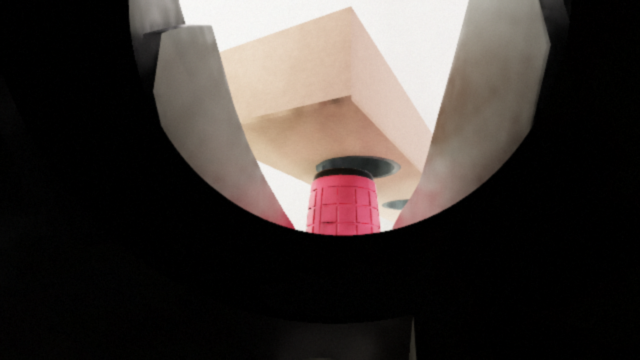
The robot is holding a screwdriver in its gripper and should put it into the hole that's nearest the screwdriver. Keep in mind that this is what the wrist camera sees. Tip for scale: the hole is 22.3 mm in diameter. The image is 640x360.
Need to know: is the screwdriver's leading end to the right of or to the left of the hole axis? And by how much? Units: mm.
Left, 4.4 mm

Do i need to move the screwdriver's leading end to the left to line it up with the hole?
No

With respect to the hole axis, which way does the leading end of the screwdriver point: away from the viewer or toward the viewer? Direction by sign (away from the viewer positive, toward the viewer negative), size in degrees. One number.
1

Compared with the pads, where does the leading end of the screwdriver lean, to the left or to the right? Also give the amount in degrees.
0°

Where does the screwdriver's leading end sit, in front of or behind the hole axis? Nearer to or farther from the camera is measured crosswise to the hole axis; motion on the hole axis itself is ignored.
In front
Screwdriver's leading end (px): (343,172)
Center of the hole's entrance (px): (357,169)
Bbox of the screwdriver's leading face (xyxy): [314, 163, 372, 180]
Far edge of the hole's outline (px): (357,178)
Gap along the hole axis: 2.1 mm
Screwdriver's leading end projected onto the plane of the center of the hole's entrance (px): (343,166)
